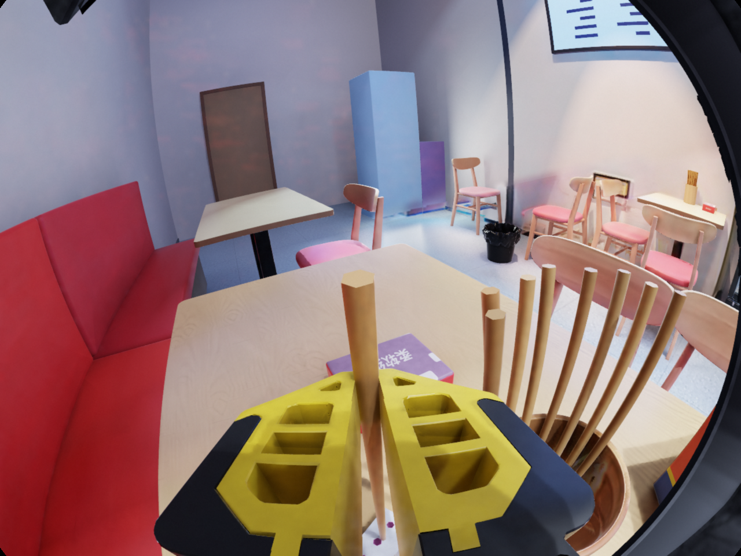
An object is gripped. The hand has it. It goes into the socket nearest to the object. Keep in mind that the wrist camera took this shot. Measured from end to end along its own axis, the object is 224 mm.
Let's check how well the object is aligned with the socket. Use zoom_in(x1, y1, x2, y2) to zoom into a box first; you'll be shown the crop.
zoom_in(330, 456, 430, 556)
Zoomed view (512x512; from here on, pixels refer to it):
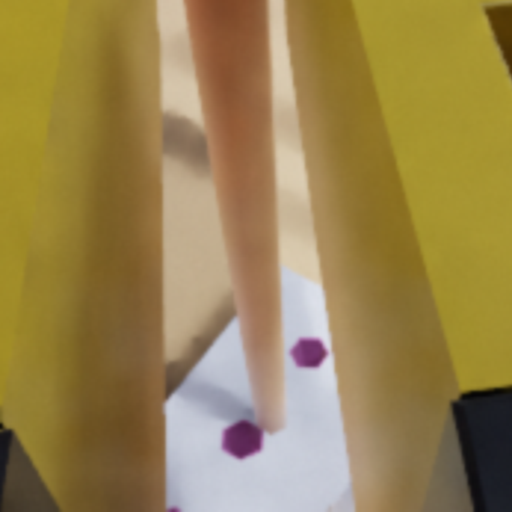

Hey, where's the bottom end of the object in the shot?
[272, 420]

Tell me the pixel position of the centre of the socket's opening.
[242, 439]

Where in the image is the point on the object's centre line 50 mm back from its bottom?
[263, 338]

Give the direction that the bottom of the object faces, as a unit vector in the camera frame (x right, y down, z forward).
[0.05, 0.86, 0.50]

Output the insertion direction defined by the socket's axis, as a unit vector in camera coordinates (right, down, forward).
[0.08, 0.90, 0.43]

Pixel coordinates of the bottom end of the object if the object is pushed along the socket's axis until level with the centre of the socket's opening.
[274, 434]

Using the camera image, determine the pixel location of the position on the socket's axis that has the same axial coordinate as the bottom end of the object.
[239, 426]

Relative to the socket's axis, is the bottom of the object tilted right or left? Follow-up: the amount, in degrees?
Left, 1°

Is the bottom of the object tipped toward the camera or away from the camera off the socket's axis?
Away

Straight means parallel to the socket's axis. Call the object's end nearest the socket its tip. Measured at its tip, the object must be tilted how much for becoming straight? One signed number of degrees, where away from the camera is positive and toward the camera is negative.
-5°

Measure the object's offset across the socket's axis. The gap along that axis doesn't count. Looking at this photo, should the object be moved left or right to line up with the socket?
It should be moved left.

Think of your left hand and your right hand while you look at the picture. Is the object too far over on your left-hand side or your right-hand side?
It's too far over on the right-hand side.

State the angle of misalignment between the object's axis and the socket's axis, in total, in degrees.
5°
